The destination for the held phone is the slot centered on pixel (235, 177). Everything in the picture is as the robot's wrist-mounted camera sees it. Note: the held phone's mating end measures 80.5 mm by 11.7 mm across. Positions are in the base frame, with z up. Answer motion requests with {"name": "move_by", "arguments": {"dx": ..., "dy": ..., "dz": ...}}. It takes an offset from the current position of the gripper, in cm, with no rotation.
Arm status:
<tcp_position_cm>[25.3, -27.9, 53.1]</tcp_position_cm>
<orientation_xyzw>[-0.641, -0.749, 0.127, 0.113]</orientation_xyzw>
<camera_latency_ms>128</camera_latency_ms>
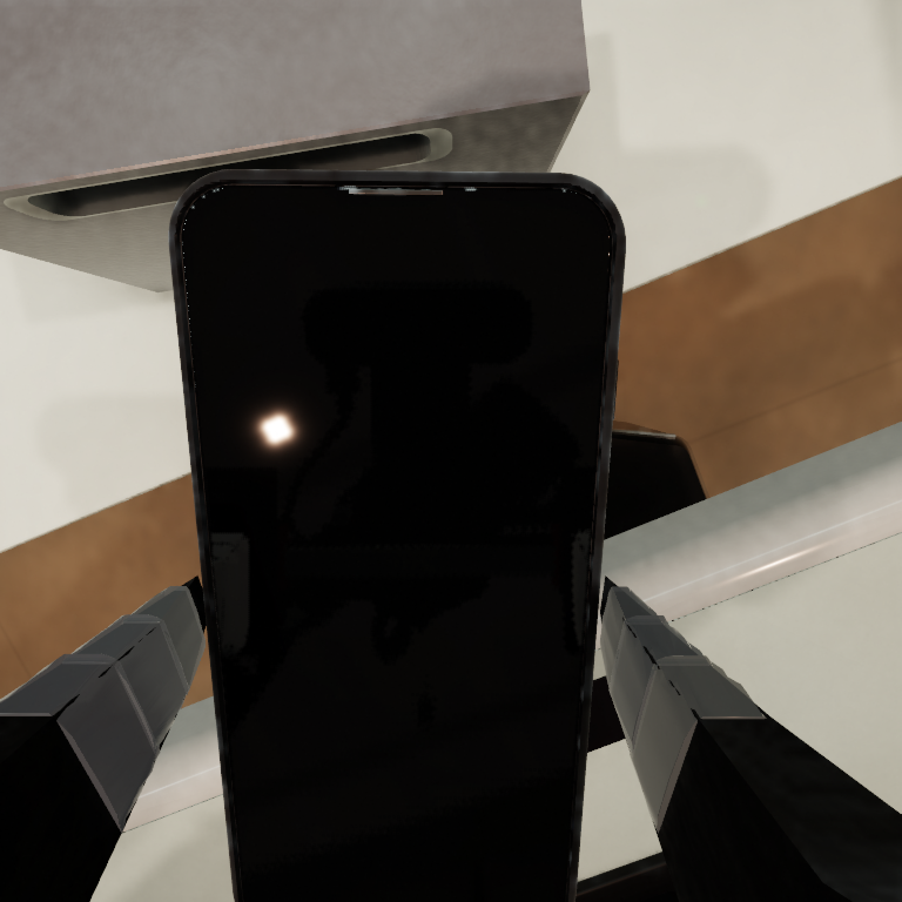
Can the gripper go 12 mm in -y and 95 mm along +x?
{"name": "move_by", "arguments": {"dx": 9.5, "dy": -1.2, "dz": 0.0}}

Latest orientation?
[-0.641, -0.749, 0.127, 0.113]
